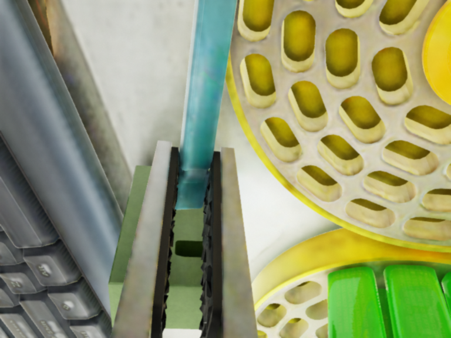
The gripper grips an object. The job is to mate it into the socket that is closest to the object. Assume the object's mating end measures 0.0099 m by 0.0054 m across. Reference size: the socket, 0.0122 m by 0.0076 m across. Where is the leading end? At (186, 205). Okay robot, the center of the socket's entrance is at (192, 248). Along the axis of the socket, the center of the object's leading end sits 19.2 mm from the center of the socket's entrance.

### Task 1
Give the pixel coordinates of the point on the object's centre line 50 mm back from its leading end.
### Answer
(207, 52)
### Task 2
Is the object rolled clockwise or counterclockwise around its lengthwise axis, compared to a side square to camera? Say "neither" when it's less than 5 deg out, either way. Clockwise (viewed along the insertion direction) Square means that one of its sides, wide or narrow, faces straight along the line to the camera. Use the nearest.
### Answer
Counterclockwise
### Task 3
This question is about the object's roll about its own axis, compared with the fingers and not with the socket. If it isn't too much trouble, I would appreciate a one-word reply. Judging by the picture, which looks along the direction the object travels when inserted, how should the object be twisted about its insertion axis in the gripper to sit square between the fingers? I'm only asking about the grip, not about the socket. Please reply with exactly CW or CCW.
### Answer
CW
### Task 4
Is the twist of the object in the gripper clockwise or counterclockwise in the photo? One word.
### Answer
counterclockwise
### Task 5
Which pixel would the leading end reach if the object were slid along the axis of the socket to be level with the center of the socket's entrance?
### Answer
(184, 248)
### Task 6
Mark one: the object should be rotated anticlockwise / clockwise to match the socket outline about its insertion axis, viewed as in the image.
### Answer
clockwise
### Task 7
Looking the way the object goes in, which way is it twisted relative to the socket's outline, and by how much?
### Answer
Counterclockwise, 12°
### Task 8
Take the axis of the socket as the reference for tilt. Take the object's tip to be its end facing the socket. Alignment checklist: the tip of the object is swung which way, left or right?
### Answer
left
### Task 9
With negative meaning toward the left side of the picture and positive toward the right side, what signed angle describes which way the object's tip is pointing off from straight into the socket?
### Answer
-4°
